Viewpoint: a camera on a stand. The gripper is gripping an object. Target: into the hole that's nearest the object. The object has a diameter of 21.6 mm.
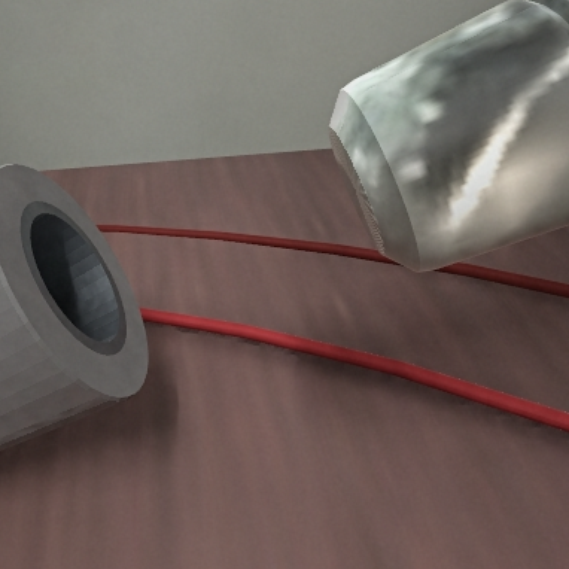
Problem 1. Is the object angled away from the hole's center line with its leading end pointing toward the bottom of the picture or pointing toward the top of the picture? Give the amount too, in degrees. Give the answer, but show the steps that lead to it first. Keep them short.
Leading end at (355, 191)
10 mm back along its center line: (468, 143)
If it were straight, that would be at (465, 134)
The difference has a component of 9.5 px toward the bottom of the picture
At about 10.05 px/mm, that's 9.5 / 10.05 = 0.9 mm
Its tail end leans asin(0.9 / 10) = 5° that way, so its leading end points toward the top of the picture
Final answer: Up, 5°
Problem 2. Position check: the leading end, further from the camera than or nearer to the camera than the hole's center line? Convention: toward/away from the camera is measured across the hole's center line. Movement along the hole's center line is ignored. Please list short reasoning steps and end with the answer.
Leading end at (355, 191), hole at (77, 276)
Gap along the axis ≈ 36.3 mm
Pushed straight in, it lands at (86, 329)
Its miss has a component of 18.2 px nearer to the camera
Scale that way ≈ 2.73 px/mm
Offset = 18.2 / 2.73 = 6.7 mm
Final answer: Nearer
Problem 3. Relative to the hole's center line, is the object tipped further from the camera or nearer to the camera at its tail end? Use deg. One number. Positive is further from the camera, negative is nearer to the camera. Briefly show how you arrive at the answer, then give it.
If it were straight, the object would be seen about 92° from end-on
It's seen about 95° from end-on
Its tail end leans 95 - 92 = 3° further from the camera, so its leading end points nearer to the camera
Final answer: +3
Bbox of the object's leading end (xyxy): [320, 108, 392, 272]
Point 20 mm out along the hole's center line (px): (194, 207)
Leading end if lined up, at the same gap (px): (320, 133)
